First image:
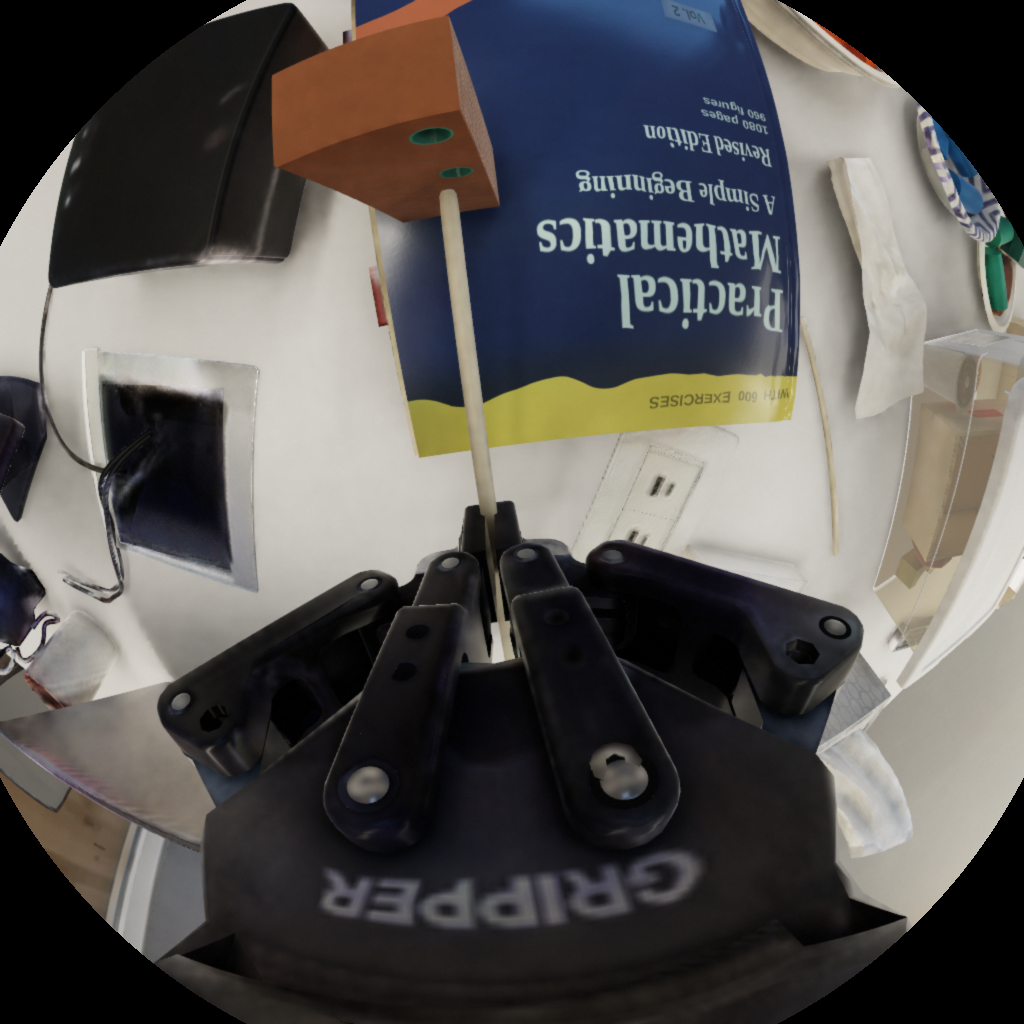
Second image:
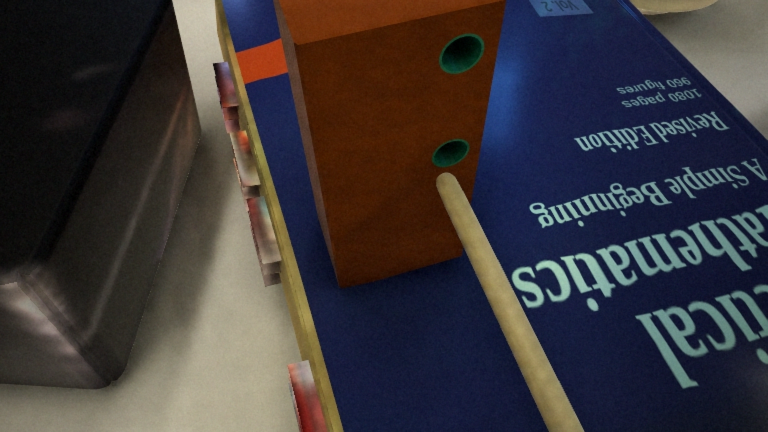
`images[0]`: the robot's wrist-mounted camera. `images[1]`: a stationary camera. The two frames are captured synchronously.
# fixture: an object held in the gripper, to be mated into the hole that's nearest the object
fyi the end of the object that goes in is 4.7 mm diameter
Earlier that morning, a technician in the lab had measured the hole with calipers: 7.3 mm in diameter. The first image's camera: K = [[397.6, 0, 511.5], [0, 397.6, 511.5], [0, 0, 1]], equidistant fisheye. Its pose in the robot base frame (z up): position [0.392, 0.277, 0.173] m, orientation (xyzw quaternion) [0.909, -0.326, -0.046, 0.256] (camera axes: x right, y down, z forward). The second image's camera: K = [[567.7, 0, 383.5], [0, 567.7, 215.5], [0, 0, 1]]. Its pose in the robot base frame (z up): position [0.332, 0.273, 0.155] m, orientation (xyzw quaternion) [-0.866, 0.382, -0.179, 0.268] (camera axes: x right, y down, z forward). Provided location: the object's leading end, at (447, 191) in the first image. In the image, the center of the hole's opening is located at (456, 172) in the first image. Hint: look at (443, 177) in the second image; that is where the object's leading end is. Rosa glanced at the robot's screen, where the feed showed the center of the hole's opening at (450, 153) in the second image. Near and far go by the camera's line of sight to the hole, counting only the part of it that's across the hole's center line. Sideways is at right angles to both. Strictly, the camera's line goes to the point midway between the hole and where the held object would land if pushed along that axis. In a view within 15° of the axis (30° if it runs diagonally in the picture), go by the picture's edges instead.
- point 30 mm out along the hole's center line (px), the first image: (470, 282)
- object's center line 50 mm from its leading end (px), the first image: (469, 374)
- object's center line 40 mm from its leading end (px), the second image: (527, 351)
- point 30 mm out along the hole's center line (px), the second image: (511, 272)
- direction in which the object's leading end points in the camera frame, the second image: [-0.29, -0.77, 0.57]
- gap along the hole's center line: 4.2 mm
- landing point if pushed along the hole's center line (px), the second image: (436, 163)
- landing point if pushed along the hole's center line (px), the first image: (445, 176)
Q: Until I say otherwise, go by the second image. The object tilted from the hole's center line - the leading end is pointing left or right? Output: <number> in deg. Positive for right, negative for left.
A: 0.0
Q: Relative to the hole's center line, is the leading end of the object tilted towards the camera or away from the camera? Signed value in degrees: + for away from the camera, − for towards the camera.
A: 1.2
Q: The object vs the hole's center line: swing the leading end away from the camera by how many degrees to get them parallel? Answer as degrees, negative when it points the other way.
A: -1.2
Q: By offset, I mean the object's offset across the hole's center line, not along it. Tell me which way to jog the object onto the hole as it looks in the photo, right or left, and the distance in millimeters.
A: Right, 3.5 millimeters
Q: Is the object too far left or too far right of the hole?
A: left
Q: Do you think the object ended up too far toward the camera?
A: No
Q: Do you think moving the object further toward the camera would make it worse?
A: No
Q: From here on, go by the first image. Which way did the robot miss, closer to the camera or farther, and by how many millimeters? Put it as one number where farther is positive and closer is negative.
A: +2.4 mm
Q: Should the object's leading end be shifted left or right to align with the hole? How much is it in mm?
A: right, 2.7 mm
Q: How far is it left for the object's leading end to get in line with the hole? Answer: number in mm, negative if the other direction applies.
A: -2.7
